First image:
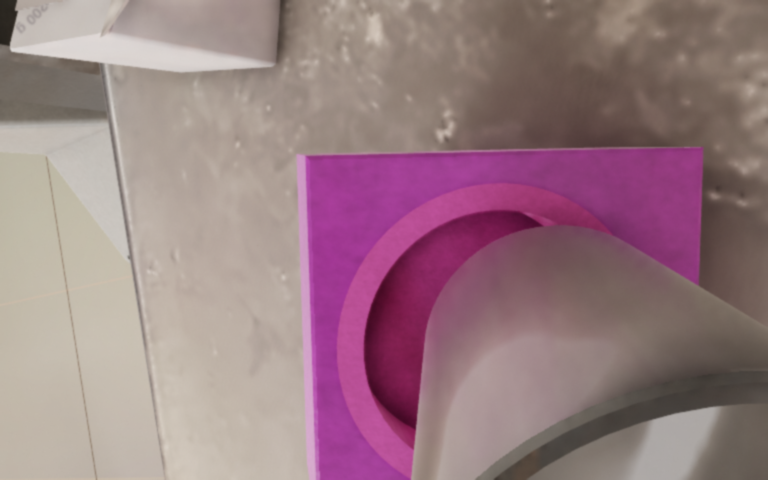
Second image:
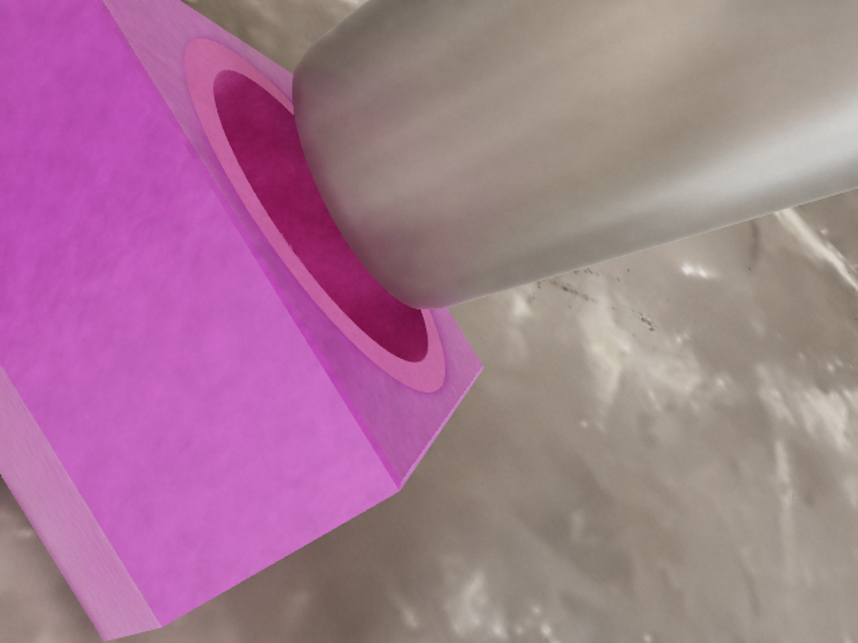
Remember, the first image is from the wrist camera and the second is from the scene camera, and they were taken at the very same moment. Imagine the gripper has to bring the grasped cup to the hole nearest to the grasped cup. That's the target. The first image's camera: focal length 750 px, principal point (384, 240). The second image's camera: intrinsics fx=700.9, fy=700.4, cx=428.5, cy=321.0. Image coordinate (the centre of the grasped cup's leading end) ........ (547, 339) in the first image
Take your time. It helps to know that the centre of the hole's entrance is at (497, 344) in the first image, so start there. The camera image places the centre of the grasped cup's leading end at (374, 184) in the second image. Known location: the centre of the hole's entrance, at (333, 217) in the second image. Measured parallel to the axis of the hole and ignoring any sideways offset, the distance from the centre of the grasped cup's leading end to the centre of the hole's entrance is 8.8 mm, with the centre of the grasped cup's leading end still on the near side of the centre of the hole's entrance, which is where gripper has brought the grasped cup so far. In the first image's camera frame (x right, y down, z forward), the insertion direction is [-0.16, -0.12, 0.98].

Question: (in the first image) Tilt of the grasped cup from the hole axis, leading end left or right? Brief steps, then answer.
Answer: Leading end at (547, 339)
50 mm back along its center line: (606, 457)
If it were straight, that would be at (654, 410)
The difference has a component of 41.9 px left
At about 5.29 px/mm, that's 41.9 / 5.29 = 7.9 mm
Its back end leans asin(7.9 / 50) = 9° that way, so its leading end points right
Final answer: right
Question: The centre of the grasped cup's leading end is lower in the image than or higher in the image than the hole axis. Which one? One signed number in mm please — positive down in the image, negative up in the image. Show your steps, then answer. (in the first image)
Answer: Leading end at (547, 339), hole at (497, 344)
Gap along the axis ≈ 8.8 mm
Pushed straight in, it lands at (534, 330)
Its miss has a component of 12.4 px up in the image
Scale that way ≈ 3.87 px/mm
Offset = 12.4 / 3.87 = 3.2 mm
Final answer: -3.2
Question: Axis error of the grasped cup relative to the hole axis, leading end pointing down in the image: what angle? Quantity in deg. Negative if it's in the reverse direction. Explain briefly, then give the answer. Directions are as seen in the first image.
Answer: Leading end at (547, 339)
50 mm back along its center line: (606, 457)
If it were straight, that would be at (654, 410)
The difference has a component of 47.3 px down in the image
At about 5.44 px/mm, that's 47.3 / 5.44 = 8.7 mm
Its back end leans asin(8.7 / 50) = 10° that way, so its leading end points up in the image
Final answer: -10
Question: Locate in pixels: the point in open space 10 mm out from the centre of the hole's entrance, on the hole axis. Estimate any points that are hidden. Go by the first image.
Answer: (510, 355)
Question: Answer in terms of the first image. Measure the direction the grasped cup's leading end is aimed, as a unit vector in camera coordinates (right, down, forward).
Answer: [0.00, -0.29, 0.96]
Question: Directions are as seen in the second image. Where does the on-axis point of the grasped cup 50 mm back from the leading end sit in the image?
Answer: (598, 72)
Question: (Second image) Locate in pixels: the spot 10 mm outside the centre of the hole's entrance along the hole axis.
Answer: (374, 189)
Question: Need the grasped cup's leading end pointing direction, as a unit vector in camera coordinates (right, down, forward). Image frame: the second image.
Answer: [-0.86, 0.35, 0.37]
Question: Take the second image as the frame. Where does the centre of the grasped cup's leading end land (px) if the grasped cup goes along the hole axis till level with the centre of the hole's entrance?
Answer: (341, 207)
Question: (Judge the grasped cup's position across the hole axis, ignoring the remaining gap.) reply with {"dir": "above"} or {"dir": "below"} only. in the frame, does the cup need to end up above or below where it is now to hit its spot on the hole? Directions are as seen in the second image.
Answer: {"dir": "below"}
